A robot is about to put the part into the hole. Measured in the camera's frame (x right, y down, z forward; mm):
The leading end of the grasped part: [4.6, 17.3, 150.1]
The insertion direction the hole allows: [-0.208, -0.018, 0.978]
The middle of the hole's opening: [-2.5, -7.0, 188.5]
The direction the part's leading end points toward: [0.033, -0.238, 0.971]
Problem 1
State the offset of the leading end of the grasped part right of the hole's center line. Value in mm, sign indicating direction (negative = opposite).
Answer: -1.1
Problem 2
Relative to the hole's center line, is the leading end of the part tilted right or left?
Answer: Right
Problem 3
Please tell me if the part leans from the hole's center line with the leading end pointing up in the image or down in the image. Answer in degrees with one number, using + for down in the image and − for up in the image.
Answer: -13
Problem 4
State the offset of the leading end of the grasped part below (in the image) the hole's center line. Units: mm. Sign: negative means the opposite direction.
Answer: +23.6
